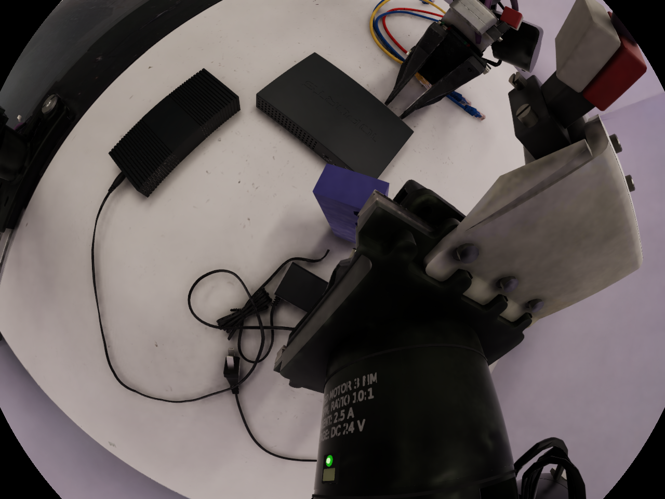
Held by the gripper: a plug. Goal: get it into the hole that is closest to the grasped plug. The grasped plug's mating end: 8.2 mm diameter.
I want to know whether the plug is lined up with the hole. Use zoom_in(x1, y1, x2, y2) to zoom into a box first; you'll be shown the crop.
zoom_in(310, 180, 410, 280)
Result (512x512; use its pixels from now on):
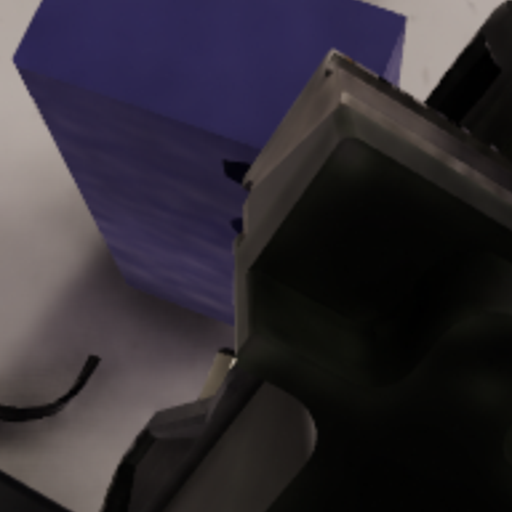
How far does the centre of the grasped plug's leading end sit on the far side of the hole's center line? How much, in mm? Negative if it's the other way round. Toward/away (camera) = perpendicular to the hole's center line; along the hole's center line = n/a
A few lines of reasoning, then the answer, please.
Leading end at (236, 354), hole at (266, 237)
Gap along the axis ≈ 17.8 mm
Pushed straight in, it lands at (281, 249)
Its miss has a component of 5.5 px to the far side
Scale that way ≈ 1.82 px/mm
Offset = 5.5 / 1.82 = 3.0 mm
Answer: 3.0
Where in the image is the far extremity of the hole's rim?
(262, 247)
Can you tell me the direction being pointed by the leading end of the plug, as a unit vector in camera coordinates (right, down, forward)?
[0.39, -0.90, 0.18]
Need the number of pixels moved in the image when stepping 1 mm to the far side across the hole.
1.8
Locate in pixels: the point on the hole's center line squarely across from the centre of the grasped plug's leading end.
(221, 343)
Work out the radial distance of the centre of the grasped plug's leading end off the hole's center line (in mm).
4.1 mm
